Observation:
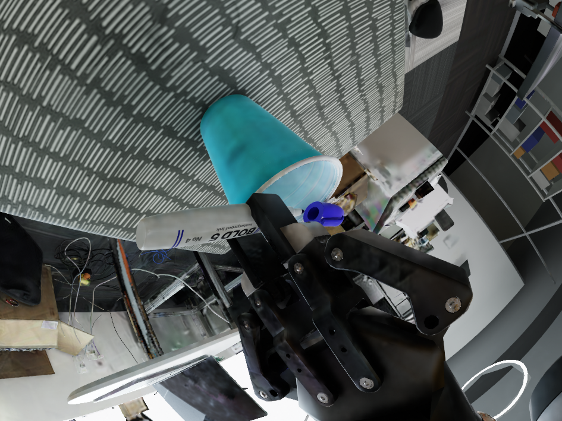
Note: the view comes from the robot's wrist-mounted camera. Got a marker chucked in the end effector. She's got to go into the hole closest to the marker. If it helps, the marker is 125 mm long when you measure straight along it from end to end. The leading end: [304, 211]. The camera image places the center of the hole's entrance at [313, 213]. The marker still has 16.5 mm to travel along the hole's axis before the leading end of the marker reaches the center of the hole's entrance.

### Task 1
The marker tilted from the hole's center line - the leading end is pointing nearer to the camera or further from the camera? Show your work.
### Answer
Leading end at [304, 211]
50 mm back along its center line: [262, 217]
If it were straight, that would be at [257, 209]
The difference has a component of 4.6 px nearer to the camera
At about 1.25 px/mm, that's 4.6 / 1.25 = 3.7 mm
Its rear end leans asin(3.7 / 50) = 4° that way, so its leading end points further from the camera
Answer: Further
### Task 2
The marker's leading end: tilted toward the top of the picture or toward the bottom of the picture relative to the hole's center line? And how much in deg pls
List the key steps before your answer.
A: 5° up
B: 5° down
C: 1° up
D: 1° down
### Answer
Leading end at [304, 211]
50 mm back along its center line: [262, 217]
If it were straight, that would be at [257, 209]
The difference has a component of 7.7 px toward the bottom of the picture
At about 1.71 px/mm, that's 7.7 / 1.71 = 4.5 mm
Its rear end leans asin(4.5 / 50) = 5° that way, so its leading end points toward the top of the picture
Answer: A
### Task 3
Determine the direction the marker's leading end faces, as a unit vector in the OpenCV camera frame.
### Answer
[0.53, -0.08, 0.84]
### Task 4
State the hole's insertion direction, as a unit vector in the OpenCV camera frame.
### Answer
[0.59, 0.01, 0.81]
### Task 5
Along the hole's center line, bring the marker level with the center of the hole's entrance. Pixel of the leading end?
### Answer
[315, 211]
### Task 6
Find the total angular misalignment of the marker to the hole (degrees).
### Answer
7°
